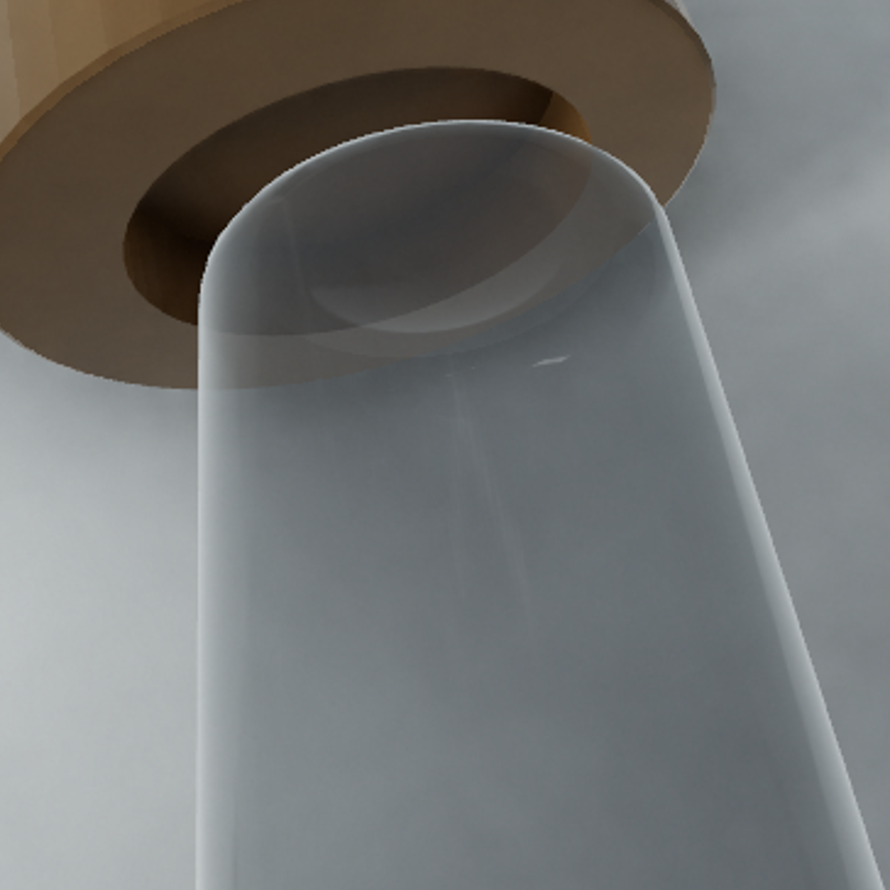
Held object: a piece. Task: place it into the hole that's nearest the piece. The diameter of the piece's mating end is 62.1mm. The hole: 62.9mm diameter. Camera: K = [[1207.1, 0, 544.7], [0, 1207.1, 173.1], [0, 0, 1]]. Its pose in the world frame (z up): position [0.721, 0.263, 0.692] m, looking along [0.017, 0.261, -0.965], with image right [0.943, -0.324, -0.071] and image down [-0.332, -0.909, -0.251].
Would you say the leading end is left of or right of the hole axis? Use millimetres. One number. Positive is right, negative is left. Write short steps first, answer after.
Leading end at (438, 258), hole at (370, 219)
Gap along the axis ≈ 6.4 mm
Pushed straight in, it lands at (425, 219)
Its miss has a component of 52.9 px right
Scale that way ≈ 7.44 px/mm
Offset = 52.9 / 7.44 = 7.1 mm
So: 7.1
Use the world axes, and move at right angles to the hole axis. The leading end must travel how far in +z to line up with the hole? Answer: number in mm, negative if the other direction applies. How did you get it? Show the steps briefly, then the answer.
Move right ≈ -7.1 mm, along [0.99, -0.01, -0.12]
Move away from the camera ≈ -4.4 mm, along [-0.12, -0.25, -0.96]
z: -7.1 × -0.12 + -4.4 × -0.96 = 5.1 mm
So: 5.1
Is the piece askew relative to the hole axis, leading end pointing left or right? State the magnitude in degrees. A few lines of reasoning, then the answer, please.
Leading end at (438, 258)
50 mm back along its center line: (496, 627)
If it were straight, that would be at (556, 628)
The difference has a component of 56.3 px left
At about 9.03 px/mm, that's 56.3 / 9.03 = 6.2 mm
Its tail end leans asin(6.2 / 50) = 7° that way, so its leading end points right
So: Right, 7°
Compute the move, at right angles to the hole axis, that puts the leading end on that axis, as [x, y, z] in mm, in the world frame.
[-6.5, 1.2, 5.1]
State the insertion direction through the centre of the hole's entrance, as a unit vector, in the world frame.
[-0.02, 0.97, -0.25]
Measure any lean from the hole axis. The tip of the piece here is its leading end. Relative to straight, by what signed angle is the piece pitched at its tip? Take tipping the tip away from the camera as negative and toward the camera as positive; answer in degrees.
-9°
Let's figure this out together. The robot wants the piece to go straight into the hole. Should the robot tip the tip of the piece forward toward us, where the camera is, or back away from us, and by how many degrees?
Forward toward us, 9 degrees.
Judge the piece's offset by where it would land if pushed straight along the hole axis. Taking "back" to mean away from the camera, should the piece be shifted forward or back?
forward
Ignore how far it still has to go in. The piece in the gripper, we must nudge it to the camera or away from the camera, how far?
To the camera, 4.4 mm.
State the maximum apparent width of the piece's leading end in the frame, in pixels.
432 px
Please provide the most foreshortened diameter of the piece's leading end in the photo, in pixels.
254 px
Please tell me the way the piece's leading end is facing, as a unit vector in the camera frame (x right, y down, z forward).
[-0.18, -0.76, 0.63]
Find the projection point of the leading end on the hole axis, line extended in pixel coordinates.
(382, 259)
